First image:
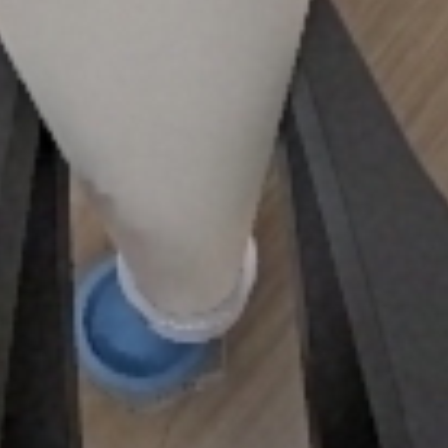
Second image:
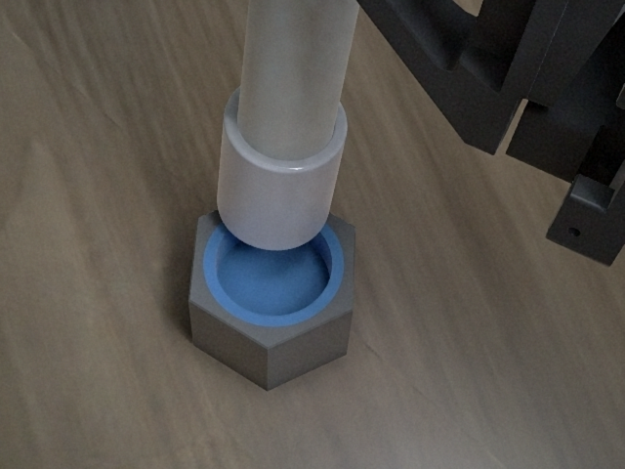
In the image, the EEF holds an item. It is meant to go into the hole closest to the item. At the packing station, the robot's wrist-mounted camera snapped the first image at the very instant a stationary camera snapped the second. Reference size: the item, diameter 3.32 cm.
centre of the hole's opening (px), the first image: (140, 319)
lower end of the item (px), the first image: (190, 285)
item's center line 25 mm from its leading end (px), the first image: (188, 271)
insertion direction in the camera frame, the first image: [0.10, 0.38, 0.92]
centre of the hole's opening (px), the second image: (273, 262)
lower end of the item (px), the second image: (273, 204)
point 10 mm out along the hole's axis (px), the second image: (274, 246)
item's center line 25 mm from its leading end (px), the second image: (280, 156)
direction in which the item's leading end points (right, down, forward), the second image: [-0.11, 0.51, 0.85]
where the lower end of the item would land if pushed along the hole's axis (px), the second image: (273, 209)
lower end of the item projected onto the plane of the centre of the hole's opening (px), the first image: (191, 287)
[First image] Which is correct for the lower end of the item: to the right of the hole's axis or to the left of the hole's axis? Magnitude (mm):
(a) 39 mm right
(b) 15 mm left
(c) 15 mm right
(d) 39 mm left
c
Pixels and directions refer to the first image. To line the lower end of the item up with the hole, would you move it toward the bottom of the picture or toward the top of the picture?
down
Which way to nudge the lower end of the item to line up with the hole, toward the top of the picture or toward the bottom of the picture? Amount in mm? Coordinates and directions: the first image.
down, 9 mm
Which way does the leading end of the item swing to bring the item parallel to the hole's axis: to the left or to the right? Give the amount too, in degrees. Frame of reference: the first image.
right, 4 deg
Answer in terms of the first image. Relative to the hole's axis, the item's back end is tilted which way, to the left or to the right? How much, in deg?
right, 4 deg
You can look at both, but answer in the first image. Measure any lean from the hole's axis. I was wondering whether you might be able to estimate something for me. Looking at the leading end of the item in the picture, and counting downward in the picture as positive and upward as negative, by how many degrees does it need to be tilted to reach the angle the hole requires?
+2°
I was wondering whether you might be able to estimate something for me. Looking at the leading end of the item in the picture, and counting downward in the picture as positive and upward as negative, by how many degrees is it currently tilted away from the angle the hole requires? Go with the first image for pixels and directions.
-2°
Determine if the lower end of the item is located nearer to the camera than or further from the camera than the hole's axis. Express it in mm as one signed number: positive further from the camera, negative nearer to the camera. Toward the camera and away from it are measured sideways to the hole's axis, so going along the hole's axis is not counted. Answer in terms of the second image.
18
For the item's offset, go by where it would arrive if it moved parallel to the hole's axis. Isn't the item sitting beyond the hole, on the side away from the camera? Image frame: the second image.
Yes
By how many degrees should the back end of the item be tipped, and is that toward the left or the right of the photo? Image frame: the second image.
4°, toward the left.
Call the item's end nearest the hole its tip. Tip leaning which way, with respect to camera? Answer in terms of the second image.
Toward the camera.
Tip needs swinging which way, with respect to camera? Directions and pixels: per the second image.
Away from the camera.
